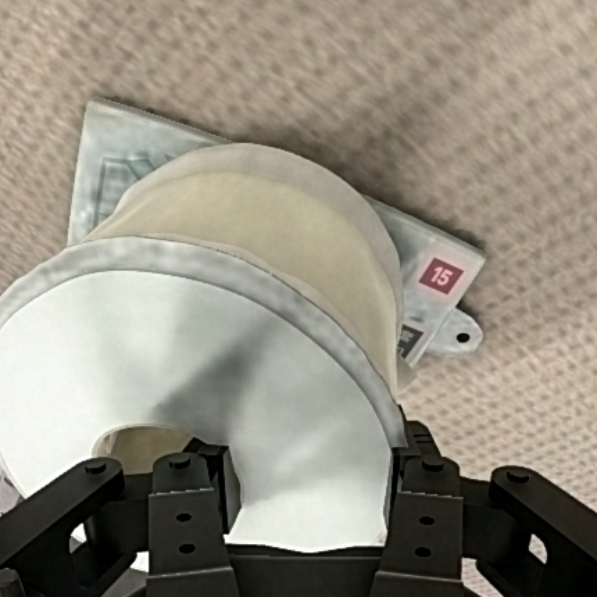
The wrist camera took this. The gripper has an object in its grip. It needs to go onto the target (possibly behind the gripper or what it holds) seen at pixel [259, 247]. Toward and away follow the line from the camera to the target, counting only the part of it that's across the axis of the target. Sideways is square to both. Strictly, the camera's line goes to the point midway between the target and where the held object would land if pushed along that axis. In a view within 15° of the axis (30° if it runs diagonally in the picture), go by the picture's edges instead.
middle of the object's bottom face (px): (237, 297)
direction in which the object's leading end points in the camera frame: [0.11, -0.61, 0.79]
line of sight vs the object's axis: 32.3°
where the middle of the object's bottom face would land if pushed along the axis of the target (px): (246, 275)
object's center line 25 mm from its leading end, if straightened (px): (221, 336)
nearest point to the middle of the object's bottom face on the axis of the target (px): (250, 268)
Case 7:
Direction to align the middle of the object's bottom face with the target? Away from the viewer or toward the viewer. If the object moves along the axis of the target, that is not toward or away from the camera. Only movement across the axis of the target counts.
toward
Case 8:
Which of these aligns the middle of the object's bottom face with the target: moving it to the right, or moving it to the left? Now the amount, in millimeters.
0 mm
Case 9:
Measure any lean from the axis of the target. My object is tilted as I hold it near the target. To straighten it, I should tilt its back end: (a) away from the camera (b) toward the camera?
a
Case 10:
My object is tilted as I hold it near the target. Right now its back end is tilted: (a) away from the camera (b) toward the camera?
b
